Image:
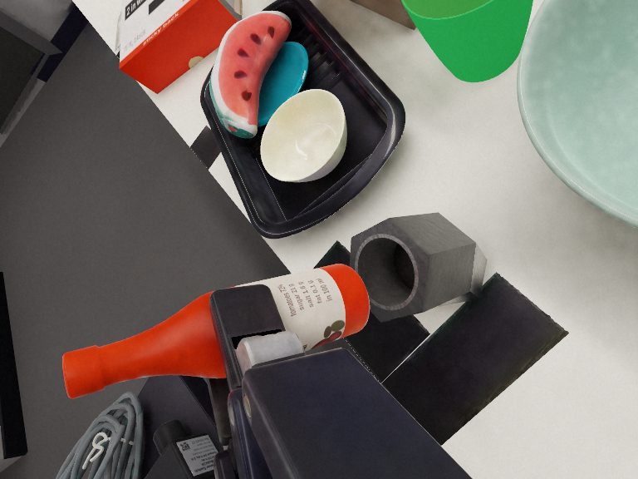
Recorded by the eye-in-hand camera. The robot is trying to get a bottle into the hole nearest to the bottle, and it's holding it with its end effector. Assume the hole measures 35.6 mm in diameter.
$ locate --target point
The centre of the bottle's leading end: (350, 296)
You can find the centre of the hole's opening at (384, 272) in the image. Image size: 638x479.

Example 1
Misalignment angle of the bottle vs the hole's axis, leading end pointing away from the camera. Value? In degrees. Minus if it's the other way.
-11

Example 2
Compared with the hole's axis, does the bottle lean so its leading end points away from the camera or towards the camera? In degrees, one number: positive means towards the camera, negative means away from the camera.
+11

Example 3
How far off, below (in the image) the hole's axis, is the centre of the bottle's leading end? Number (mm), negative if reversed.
+6.6

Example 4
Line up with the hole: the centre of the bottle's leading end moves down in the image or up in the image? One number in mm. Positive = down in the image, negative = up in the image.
-6.6

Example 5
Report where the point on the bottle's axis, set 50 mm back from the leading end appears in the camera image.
(248, 325)

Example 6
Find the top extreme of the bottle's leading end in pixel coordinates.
(341, 264)

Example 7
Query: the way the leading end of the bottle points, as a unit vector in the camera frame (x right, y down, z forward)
[0.84, -0.15, 0.52]

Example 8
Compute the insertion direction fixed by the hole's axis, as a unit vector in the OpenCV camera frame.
[0.73, -0.11, 0.68]

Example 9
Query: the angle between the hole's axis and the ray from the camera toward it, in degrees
39 deg

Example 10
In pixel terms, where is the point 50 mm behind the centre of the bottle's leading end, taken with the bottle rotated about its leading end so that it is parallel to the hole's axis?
(260, 325)

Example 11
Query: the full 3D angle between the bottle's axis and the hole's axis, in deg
11 deg

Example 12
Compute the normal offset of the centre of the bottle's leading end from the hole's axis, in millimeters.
6.8 mm
